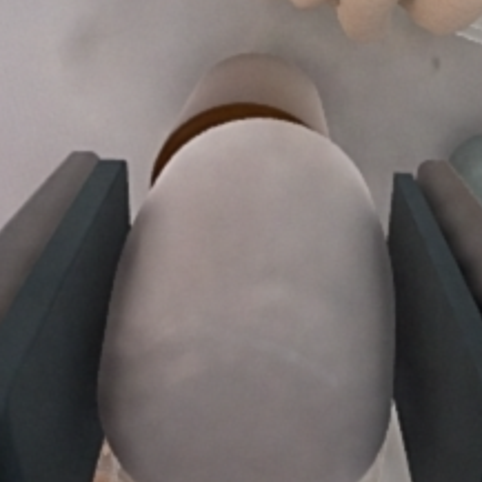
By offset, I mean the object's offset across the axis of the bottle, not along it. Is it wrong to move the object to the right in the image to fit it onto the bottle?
Yes
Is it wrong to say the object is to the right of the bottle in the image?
No
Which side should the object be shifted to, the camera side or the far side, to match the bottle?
The far side, 5.3 mm.
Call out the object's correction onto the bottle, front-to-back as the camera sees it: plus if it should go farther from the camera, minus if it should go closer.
+5.3 mm
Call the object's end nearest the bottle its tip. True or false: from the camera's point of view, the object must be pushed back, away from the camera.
True
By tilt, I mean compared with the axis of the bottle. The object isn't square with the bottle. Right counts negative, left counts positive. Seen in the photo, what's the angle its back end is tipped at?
2°
